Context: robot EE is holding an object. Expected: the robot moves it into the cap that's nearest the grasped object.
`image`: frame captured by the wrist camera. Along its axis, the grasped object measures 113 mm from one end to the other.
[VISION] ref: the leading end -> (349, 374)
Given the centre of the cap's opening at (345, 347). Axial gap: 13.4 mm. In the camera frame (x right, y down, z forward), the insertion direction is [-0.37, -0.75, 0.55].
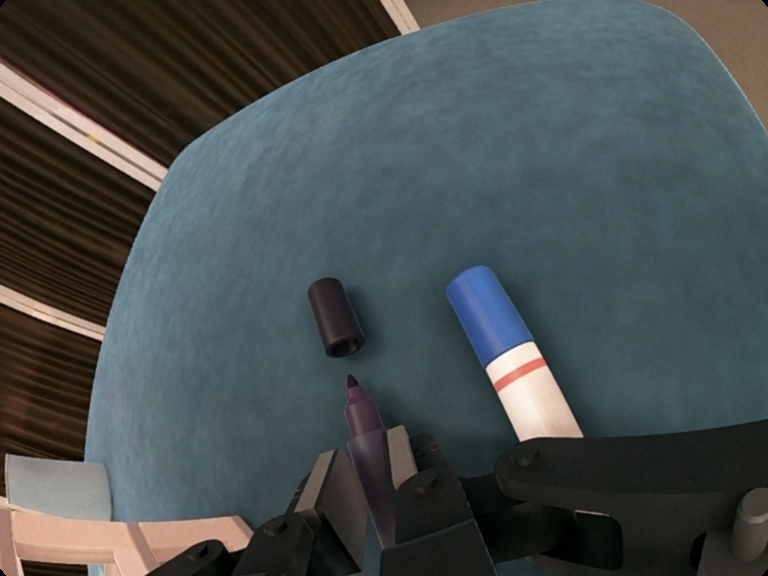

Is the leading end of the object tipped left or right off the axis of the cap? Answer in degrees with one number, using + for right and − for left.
3
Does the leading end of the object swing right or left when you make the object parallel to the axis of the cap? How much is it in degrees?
Left, 3 degrees
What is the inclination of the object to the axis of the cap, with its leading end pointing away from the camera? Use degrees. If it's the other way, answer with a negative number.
2
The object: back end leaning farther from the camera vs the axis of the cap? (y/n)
No
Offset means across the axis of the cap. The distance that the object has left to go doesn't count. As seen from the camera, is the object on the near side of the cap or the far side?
near
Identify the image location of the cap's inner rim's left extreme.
(331, 352)
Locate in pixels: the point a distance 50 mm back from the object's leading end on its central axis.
(392, 501)
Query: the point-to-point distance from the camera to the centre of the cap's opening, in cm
13.6 cm
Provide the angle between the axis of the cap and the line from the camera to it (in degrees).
64 degrees
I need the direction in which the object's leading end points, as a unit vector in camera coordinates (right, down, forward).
[-0.32, -0.74, 0.59]
